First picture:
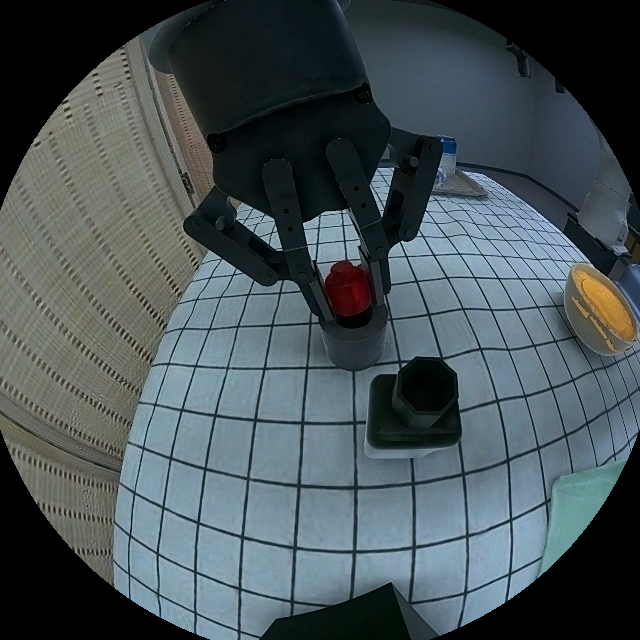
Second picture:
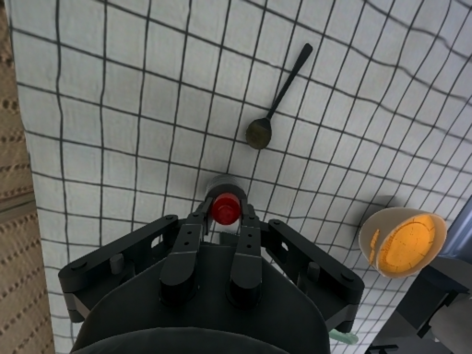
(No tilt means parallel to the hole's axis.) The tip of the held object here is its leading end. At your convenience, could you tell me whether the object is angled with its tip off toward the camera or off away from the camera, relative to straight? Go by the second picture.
Away

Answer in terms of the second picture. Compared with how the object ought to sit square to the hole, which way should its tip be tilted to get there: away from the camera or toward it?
Toward it

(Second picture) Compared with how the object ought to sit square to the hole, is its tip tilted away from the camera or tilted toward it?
Away from the camera

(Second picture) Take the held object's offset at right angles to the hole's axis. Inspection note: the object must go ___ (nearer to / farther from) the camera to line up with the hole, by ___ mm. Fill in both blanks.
Farther from, 2.6 mm

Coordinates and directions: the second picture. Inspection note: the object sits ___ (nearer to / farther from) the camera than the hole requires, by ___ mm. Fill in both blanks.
Nearer to, 2.6 mm

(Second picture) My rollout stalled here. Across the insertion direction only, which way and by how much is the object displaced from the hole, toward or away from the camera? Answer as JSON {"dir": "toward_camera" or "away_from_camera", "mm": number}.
{"dir": "toward_camera", "mm": 2.6}

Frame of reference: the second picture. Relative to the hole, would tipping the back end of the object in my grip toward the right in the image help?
Yes

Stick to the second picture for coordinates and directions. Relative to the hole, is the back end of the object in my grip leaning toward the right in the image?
No
